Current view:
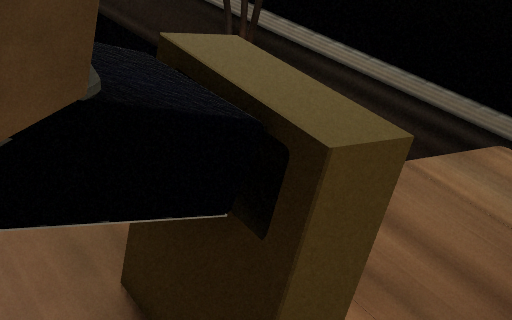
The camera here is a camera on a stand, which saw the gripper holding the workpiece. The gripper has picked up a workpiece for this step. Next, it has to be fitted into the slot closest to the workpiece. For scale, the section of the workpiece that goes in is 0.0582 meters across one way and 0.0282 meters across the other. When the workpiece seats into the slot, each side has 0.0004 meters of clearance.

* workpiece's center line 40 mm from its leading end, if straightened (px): [55, 139]
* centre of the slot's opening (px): [215, 147]
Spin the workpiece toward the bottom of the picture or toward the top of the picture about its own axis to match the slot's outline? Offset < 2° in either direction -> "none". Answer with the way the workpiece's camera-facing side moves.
none
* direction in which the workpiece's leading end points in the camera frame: [0.65, 0.03, 0.76]
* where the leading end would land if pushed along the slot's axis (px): [202, 126]
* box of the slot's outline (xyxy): [159, 65, 291, 243]
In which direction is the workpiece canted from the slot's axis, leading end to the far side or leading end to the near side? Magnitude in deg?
far side, 10°
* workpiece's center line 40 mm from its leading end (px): [68, 115]
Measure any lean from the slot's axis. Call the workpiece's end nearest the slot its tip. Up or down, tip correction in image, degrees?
Up 8°
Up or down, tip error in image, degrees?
Down 8°
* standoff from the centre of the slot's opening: 5.3 mm
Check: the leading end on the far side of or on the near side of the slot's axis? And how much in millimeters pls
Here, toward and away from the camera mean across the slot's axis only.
far side, 5.6 mm
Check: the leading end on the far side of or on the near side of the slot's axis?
far side
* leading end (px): [188, 127]
